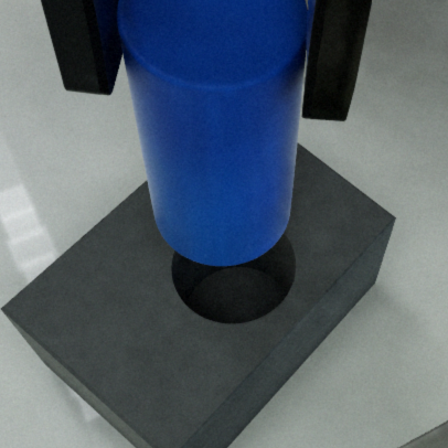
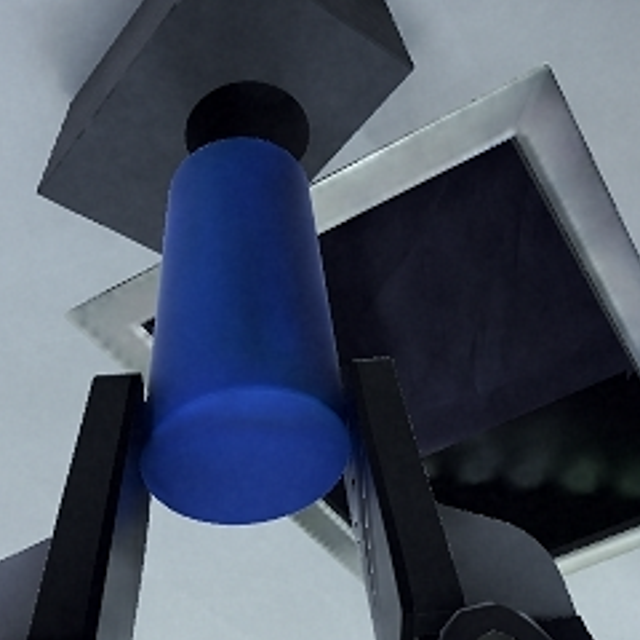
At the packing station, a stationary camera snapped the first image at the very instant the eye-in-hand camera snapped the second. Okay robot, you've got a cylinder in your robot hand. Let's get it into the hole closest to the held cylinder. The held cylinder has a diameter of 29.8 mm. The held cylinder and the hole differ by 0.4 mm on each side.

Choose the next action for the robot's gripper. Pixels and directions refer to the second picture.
Shift the cylinder 0.2 cm to the right and 0.2 cm further from the camera. Then slide it straight in.
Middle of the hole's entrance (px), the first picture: (234, 265)
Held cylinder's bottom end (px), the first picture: (222, 206)
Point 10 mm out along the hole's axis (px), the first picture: (232, 248)
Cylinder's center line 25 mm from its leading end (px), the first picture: (220, 142)
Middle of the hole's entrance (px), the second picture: (247, 135)
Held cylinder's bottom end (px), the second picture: (239, 196)
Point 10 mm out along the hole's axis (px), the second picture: (248, 159)
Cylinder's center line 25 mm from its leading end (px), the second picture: (242, 278)
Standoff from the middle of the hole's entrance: 2.6 cm
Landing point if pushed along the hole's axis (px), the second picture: (239, 127)
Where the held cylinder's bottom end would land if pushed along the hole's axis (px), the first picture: (227, 256)
